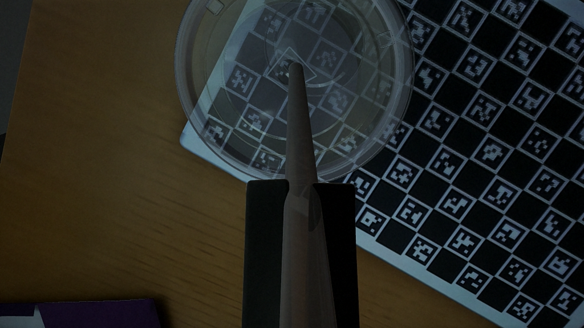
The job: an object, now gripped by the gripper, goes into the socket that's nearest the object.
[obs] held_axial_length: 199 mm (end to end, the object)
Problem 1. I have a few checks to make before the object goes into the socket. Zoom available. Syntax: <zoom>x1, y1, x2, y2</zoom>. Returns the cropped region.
<zoom>240, 10, 340, 110</zoom>
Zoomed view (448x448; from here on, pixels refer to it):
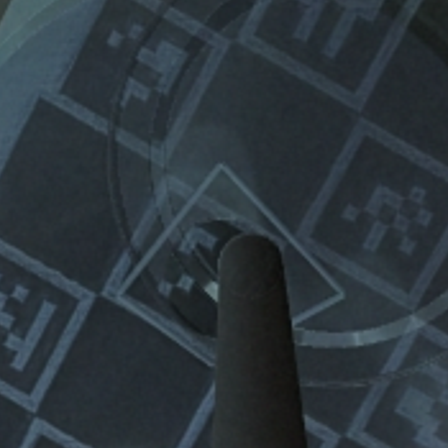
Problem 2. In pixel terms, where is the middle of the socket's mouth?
[234, 269]
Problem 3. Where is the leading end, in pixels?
[251, 265]
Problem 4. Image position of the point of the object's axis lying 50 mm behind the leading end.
[256, 368]
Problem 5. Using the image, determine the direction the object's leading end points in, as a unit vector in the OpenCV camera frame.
[0.00, -0.31, 0.95]
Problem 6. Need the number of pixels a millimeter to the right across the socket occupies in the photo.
10.8
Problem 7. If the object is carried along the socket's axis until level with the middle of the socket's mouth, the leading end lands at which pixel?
[254, 262]
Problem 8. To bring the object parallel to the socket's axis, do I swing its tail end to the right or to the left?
Left
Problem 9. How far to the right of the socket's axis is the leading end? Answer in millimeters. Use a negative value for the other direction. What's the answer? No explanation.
1.9
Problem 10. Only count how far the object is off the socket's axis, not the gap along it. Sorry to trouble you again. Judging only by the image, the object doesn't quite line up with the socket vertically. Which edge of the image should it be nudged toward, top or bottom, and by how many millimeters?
Bottom, 0.7 mm
